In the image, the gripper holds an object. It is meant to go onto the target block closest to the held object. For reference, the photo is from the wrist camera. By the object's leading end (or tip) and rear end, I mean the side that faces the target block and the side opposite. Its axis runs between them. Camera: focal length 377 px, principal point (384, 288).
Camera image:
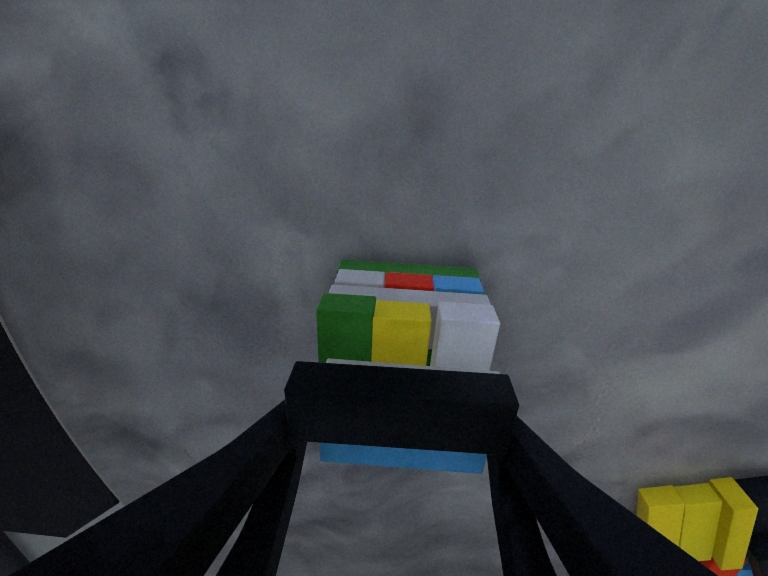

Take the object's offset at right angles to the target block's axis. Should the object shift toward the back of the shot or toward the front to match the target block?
Toward the front
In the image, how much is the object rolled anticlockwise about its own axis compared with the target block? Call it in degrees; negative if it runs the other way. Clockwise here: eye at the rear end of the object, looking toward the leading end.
+1
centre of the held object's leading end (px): (399, 392)
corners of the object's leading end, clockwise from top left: (295, 359), (509, 373), (497, 422), (299, 409)
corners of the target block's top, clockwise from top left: (372, 316), (433, 320), (427, 366), (370, 362)
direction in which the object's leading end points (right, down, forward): [0.05, -0.46, 0.89]
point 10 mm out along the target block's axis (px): (400, 364)
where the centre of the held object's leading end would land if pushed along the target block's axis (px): (400, 350)
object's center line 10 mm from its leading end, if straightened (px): (398, 423)
